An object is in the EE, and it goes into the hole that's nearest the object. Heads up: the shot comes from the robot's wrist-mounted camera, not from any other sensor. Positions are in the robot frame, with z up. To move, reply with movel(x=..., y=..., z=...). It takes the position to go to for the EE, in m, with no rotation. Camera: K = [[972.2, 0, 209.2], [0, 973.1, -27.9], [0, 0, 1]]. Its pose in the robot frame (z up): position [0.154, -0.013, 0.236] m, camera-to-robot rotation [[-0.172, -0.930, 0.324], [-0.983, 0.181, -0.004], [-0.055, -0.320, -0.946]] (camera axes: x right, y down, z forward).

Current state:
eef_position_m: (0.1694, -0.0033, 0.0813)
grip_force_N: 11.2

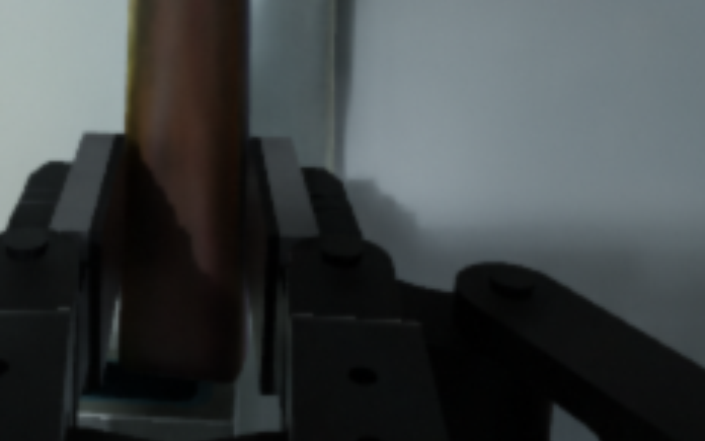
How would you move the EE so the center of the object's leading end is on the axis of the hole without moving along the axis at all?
movel(x=0.1708, y=0.0046, z=0.0822)
